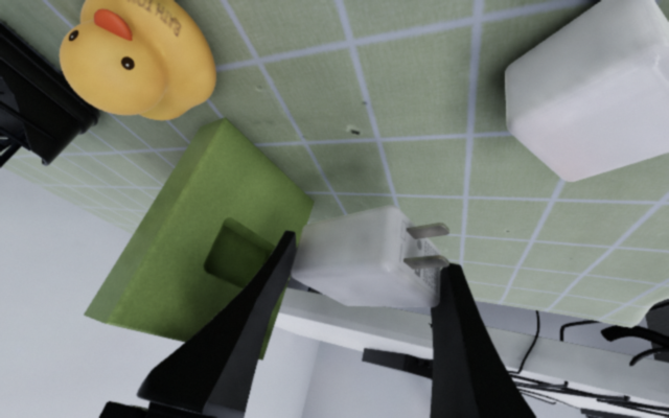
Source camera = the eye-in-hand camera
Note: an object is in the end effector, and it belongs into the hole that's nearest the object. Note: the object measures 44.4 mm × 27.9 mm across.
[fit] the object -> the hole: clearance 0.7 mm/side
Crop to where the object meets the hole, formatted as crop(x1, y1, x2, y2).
crop(110, 18, 510, 418)
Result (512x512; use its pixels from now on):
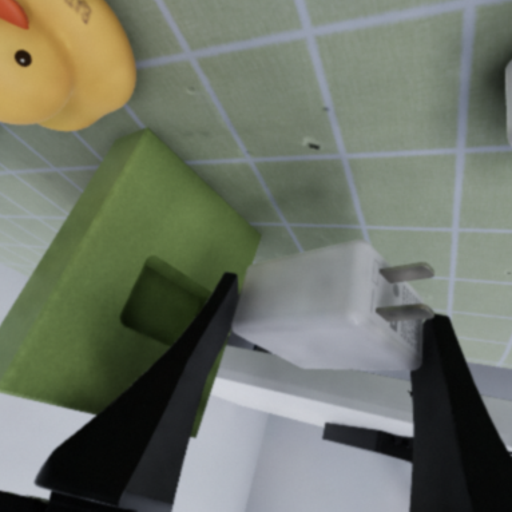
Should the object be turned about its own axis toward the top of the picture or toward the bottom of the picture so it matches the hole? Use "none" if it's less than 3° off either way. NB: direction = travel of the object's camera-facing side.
none
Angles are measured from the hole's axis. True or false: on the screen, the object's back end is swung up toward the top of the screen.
True
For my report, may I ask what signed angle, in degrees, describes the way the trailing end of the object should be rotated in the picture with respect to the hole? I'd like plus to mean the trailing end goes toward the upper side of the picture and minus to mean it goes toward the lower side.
-6°
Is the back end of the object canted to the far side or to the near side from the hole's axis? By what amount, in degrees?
7° to the near side
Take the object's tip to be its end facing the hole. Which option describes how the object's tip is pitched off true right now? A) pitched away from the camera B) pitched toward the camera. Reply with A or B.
A
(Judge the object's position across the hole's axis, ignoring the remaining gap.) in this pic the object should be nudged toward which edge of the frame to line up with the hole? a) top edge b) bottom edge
a
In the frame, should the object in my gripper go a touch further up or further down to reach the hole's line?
up
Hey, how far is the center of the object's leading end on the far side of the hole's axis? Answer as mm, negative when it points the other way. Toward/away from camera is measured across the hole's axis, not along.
18.0
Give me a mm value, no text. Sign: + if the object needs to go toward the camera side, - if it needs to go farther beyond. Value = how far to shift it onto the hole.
18.0
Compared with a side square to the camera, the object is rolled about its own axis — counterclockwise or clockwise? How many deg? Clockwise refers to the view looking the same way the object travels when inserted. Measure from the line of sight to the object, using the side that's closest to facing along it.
26° clockwise
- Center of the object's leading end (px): (274, 318)
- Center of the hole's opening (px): (177, 309)
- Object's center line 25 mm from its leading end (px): (325, 313)
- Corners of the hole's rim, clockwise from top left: (150, 251), (223, 299), (202, 360), (116, 322)
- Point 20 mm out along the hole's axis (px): (211, 311)
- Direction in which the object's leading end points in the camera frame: [-0.75, 0.19, 0.63]
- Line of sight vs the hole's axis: 39°
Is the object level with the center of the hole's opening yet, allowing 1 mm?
No
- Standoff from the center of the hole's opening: 37.2 mm
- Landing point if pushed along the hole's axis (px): (208, 314)
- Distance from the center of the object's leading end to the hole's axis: 18.0 mm
